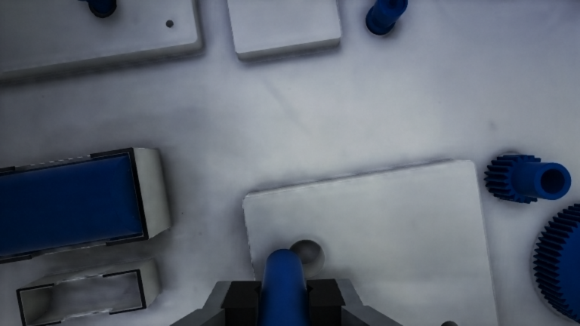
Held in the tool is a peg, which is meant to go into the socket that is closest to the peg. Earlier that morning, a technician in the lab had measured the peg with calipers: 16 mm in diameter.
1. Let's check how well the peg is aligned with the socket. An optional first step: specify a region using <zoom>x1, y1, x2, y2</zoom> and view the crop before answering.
<zoom>190, 186, 330, 326</zoom>
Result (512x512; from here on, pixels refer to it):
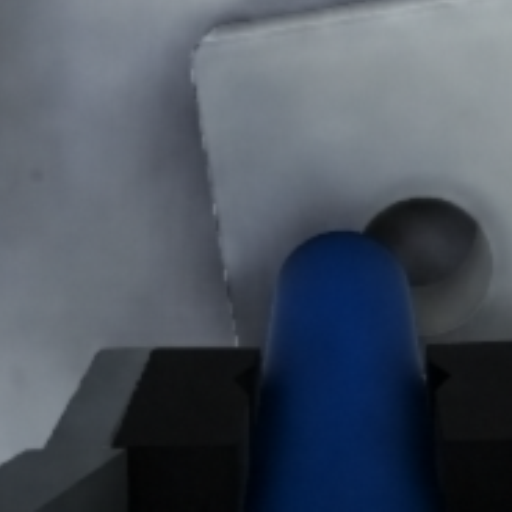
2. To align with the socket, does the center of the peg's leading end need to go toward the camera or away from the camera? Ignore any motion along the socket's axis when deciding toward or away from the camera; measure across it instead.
toward
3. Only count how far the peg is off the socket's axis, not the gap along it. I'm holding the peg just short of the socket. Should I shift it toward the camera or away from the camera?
I should shift it toward the camera.
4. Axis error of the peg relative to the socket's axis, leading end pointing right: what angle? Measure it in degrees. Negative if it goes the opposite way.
0
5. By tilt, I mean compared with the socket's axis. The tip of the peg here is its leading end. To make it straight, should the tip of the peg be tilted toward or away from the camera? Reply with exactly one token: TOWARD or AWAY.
AWAY
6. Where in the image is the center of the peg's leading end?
[342, 293]
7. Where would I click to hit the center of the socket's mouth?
[423, 266]
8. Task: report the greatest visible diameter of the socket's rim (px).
140
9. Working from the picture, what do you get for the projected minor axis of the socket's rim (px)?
136
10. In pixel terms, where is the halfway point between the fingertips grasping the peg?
[344, 408]
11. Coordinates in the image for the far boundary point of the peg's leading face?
[347, 356]
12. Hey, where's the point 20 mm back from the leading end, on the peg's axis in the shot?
[342, 399]
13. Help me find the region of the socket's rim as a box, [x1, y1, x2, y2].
[353, 198, 492, 335]
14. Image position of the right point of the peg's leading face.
[408, 286]
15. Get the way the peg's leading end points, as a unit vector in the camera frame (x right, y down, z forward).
[-0.03, -0.08, 1.00]
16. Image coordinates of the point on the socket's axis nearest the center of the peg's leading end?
[424, 271]
